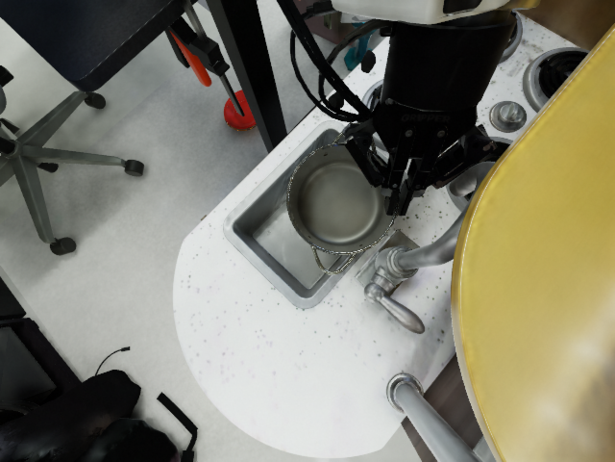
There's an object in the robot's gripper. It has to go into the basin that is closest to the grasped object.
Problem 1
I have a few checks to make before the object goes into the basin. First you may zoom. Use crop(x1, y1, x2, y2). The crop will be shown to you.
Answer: crop(120, 0, 480, 360)
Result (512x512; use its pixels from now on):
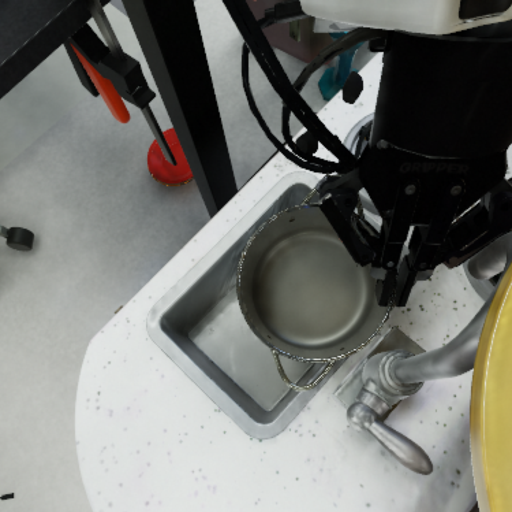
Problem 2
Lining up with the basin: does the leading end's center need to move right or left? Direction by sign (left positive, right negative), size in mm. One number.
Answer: 29.3
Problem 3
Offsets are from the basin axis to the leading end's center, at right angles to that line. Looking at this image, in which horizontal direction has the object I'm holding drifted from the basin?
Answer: To the right.
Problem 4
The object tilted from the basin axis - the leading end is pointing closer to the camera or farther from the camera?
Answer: Farther
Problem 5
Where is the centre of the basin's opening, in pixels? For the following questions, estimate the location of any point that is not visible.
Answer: (282, 295)
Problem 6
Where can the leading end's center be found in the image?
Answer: (311, 289)
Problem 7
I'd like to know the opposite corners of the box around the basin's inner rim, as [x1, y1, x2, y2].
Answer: [153, 177, 412, 431]
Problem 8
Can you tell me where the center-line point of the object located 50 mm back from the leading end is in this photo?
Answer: (314, 284)
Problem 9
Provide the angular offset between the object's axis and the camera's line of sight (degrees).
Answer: 5°
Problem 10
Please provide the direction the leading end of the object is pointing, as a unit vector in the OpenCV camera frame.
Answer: [0.08, -0.03, 1.00]
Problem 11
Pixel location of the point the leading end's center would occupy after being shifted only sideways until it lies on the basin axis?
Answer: (282, 288)
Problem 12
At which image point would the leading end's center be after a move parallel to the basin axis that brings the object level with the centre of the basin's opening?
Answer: (310, 296)
